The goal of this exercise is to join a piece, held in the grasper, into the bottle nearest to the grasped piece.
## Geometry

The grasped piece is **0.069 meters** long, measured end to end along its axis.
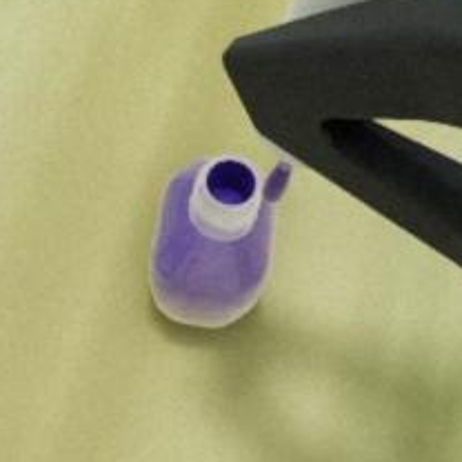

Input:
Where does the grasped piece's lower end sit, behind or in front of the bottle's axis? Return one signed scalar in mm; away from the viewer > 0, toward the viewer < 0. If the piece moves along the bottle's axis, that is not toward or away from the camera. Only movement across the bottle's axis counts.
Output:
-2.7

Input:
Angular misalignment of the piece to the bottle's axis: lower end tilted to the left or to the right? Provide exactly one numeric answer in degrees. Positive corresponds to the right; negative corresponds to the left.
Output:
-0.9
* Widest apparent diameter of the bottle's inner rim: 49 px
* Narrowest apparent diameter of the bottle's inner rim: 44 px
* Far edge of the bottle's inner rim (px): (238, 161)
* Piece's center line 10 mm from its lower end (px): (283, 170)
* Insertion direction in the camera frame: [-0.14, 0.58, 0.81]
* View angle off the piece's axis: 26.9°
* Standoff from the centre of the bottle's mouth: 6.0 mm
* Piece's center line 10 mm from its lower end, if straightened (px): (282, 170)
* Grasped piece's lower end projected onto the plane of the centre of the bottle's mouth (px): (265, 208)
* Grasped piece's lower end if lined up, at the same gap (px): (235, 167)
